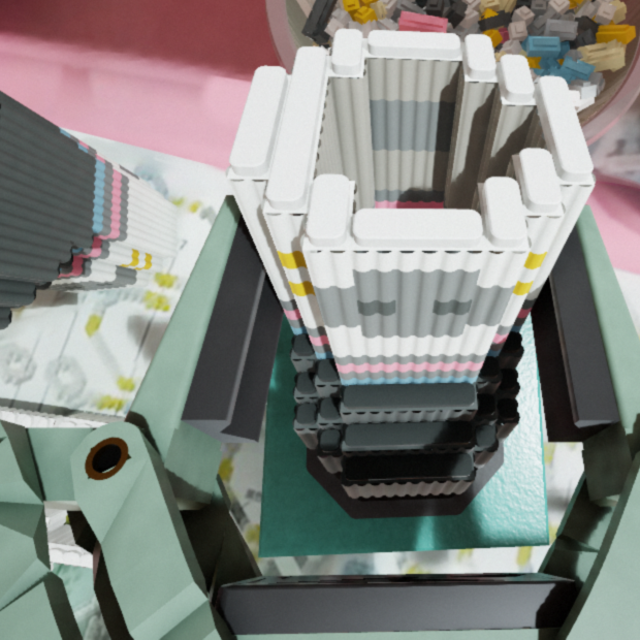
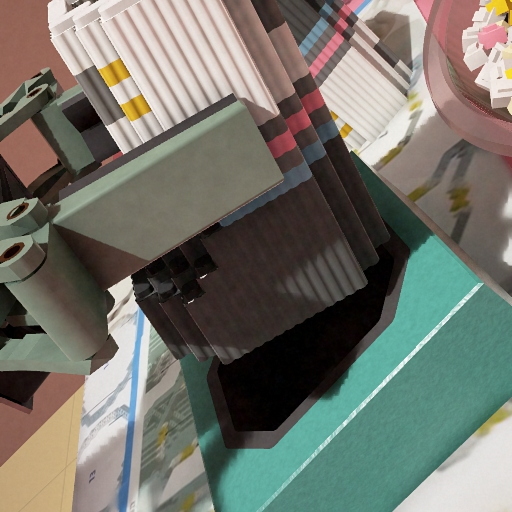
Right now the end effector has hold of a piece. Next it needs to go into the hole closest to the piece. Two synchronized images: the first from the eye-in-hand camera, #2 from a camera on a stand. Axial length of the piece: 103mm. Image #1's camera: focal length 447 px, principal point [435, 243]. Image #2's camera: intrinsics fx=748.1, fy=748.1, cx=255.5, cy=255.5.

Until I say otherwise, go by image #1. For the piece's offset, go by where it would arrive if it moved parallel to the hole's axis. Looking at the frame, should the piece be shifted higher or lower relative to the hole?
Lower
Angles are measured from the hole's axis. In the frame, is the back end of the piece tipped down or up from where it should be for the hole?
up
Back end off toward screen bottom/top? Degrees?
Toward screen top, 22°
